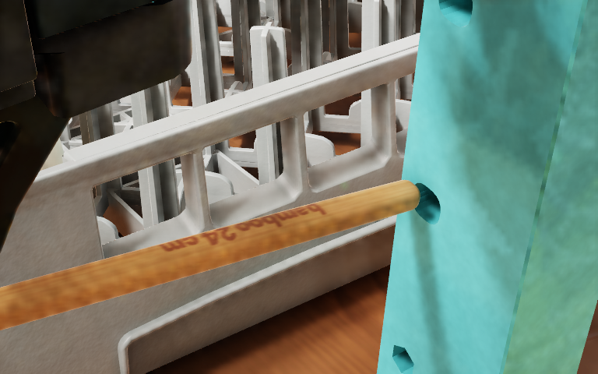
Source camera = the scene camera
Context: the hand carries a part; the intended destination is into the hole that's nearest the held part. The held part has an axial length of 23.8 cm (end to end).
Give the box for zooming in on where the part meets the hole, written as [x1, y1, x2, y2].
[310, 140, 480, 310]
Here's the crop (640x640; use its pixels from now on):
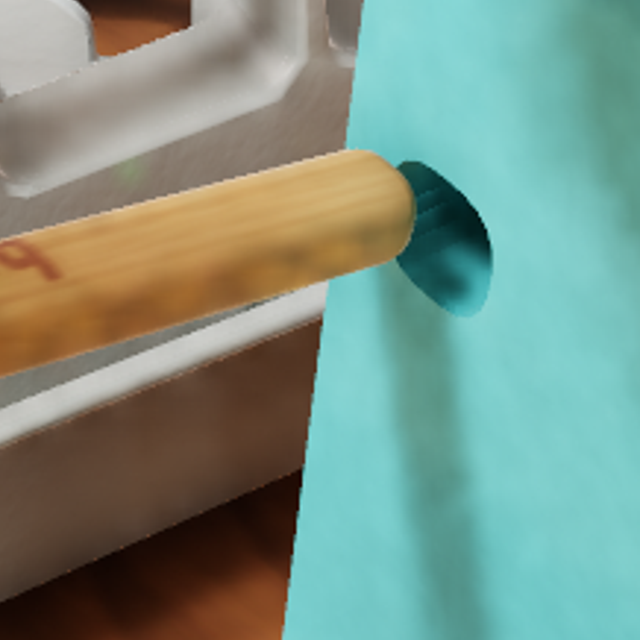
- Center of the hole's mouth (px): (437, 238)
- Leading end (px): (384, 201)
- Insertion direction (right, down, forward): [0.81, -0.33, 0.49]
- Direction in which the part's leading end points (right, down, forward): [0.79, -0.20, 0.58]
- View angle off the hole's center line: 55°
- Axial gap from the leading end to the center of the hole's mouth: 1.1 mm
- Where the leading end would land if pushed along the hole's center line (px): (397, 195)

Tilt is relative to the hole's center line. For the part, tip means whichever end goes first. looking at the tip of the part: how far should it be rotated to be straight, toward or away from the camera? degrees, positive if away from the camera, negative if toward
-7°

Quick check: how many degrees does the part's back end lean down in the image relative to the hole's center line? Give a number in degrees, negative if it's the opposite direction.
-6

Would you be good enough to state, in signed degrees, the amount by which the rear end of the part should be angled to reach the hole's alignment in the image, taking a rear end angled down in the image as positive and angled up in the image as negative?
+6°
